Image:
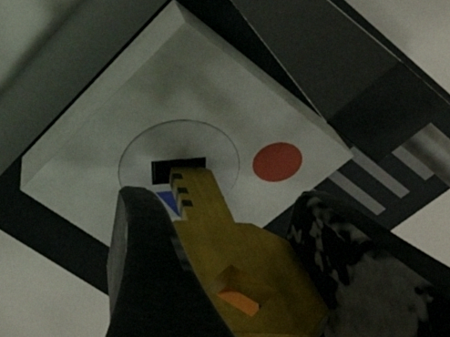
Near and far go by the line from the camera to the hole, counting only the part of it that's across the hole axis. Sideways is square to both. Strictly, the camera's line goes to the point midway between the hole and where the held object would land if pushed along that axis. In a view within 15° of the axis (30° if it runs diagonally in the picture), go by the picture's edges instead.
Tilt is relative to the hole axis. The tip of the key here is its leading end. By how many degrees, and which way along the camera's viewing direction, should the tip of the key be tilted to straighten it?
5° toward the camera
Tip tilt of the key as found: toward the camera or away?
As found, the tip is tilted 5° away from the camera.
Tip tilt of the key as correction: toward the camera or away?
As correction, the tip should be tilted 5° toward the camera.
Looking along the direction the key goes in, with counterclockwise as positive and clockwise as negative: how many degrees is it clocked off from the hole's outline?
-8°
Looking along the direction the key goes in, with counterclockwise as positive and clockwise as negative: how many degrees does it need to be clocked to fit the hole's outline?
8°
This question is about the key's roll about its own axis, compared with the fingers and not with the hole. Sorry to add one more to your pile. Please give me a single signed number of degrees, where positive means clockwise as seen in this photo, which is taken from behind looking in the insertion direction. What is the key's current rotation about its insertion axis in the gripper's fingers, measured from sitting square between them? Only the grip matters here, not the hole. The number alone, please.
-3
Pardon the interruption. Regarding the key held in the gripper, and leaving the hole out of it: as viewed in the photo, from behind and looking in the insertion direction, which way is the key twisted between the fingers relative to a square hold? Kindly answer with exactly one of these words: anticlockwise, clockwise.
anticlockwise
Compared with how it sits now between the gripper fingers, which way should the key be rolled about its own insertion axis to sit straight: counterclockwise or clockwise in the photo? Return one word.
clockwise
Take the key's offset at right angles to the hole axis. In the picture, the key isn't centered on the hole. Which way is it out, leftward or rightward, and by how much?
Rightward, 2.2 mm
